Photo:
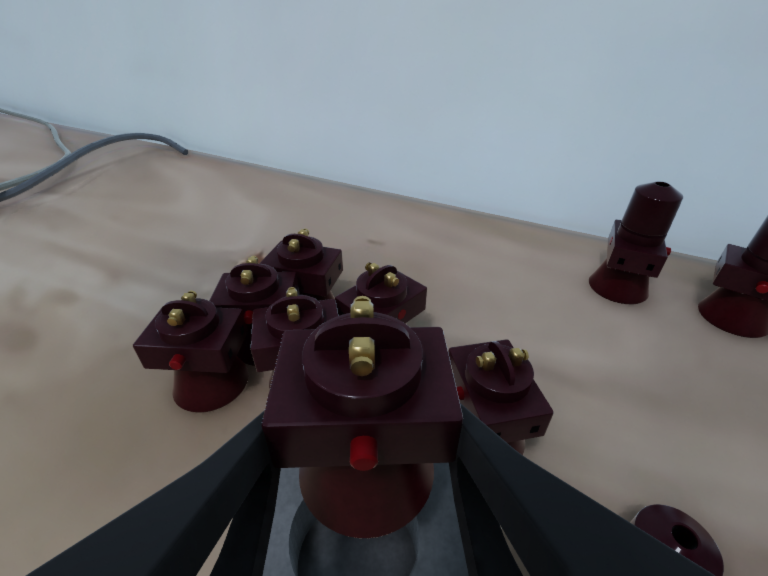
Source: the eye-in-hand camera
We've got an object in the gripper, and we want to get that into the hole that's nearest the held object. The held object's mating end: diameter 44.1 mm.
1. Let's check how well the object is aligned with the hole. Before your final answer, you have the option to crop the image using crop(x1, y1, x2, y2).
crop(180, 206, 550, 576)
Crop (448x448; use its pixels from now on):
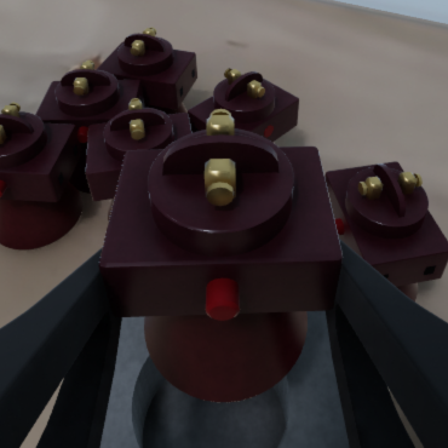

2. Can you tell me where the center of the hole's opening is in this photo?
(211, 394)

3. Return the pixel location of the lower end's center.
(226, 316)

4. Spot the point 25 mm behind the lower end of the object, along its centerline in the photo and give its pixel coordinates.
(224, 259)

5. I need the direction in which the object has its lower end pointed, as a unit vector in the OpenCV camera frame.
[-0.01, 0.81, 0.59]

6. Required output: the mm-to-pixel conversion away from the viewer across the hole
3.7

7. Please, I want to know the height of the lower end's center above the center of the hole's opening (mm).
25.8

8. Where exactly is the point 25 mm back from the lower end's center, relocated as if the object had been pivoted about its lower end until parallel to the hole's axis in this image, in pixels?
(223, 261)

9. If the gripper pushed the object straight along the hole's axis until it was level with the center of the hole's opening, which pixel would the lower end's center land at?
(228, 361)

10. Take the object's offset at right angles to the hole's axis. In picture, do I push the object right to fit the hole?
No

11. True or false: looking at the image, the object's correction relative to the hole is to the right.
False

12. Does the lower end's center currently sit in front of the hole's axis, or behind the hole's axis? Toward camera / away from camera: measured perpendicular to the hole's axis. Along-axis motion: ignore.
behind

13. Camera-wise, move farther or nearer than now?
Nearer

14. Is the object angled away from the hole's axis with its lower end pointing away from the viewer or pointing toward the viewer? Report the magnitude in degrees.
1° toward
